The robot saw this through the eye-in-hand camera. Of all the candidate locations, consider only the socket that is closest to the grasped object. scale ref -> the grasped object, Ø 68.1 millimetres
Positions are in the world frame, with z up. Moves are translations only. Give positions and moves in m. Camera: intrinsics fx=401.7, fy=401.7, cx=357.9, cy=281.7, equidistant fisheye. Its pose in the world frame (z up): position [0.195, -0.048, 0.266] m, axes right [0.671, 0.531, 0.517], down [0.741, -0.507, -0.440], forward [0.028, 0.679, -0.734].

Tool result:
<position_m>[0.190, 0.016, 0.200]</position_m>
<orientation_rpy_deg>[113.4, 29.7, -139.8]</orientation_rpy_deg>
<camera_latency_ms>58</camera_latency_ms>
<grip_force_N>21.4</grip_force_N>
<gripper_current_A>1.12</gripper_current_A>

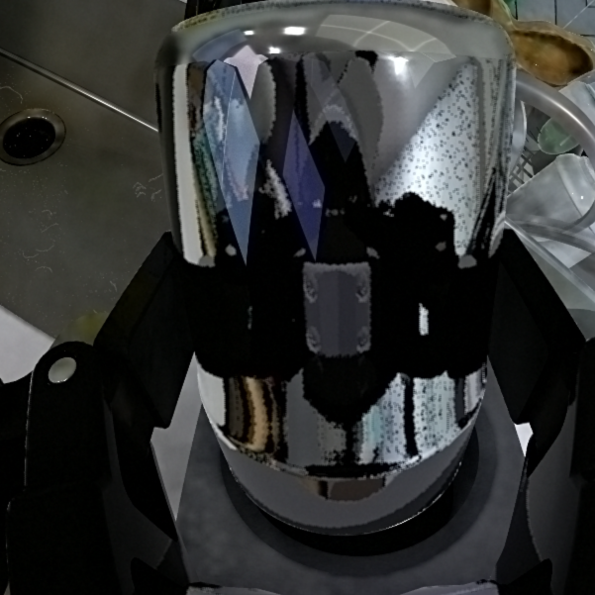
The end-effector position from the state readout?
[0.190, 0.016, 0.200]
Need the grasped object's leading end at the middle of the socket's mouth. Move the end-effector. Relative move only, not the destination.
[0.007, 0.002, -0.003]
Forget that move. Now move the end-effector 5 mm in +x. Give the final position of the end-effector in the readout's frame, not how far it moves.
[0.195, 0.016, 0.200]
